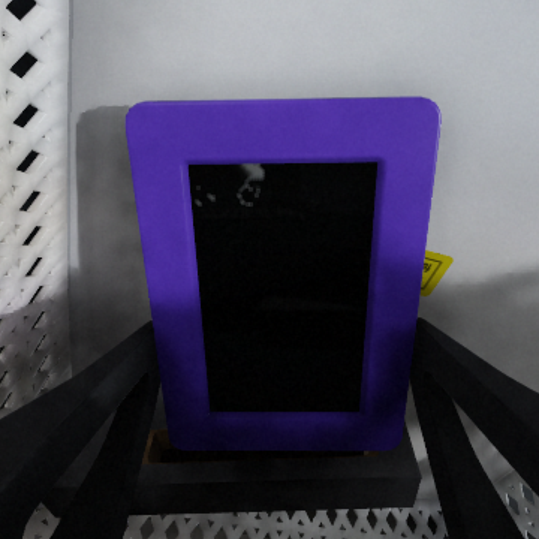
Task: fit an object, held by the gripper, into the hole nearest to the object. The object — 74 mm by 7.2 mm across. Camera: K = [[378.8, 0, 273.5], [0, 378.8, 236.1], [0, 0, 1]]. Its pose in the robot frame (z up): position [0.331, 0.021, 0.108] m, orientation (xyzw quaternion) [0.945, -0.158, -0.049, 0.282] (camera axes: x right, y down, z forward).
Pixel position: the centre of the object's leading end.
(284, 443)
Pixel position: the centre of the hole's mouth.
(257, 442)
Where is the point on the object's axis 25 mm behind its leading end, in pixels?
(284, 380)
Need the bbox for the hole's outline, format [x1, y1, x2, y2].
[145, 422, 370, 463]
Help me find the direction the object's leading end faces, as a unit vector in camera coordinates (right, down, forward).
[0.02, 0.94, 0.33]
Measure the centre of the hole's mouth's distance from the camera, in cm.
15.6 cm
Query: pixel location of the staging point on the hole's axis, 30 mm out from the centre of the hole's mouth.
(248, 391)
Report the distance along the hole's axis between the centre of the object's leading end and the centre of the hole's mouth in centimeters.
1.24 cm
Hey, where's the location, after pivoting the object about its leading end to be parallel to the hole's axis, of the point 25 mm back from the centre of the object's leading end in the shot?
(279, 397)
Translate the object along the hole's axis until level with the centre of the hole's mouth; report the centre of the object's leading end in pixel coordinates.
(286, 462)
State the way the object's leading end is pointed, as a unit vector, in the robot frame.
[-0.30, -0.92, 0.24]
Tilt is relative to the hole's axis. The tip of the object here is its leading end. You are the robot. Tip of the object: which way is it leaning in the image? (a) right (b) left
b
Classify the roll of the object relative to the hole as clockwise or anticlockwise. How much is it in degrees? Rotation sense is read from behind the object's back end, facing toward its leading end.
0°
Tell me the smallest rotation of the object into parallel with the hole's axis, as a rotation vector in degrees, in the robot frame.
[14, -4, 3]
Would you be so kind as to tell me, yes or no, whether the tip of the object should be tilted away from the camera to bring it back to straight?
Yes
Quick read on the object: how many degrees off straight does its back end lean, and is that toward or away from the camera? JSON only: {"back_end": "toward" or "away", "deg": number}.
{"back_end": "away", "deg": 13}
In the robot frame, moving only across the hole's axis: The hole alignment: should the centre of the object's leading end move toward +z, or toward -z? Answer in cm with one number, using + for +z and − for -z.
-0.73
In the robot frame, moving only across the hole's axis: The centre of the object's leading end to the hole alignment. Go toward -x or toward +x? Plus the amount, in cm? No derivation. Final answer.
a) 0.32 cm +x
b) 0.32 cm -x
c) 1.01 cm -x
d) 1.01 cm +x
c
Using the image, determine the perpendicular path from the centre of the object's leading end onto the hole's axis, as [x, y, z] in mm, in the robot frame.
[-10.1, 2.7, -7.3]
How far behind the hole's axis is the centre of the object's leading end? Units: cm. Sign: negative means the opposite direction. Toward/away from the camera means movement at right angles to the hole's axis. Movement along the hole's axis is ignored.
-0.89
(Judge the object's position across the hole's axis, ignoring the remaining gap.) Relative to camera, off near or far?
Near
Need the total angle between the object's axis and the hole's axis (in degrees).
14°
